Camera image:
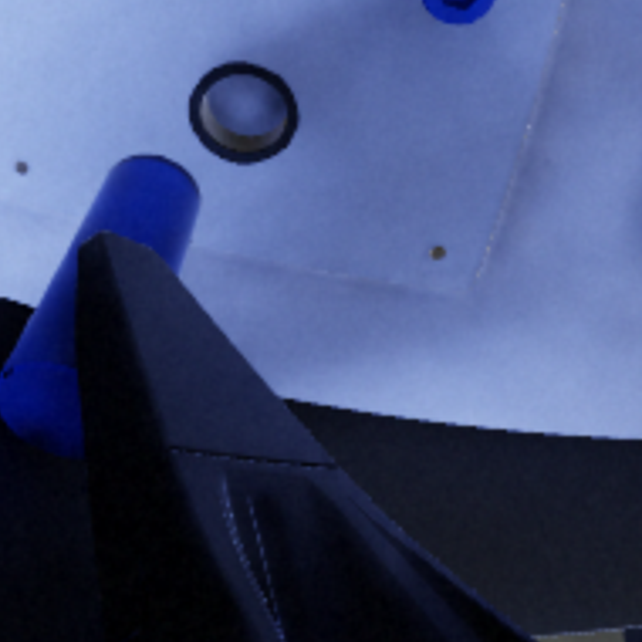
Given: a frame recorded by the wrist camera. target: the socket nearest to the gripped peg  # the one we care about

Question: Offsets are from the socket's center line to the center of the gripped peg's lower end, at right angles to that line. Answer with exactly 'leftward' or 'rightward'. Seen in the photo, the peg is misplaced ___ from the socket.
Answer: leftward
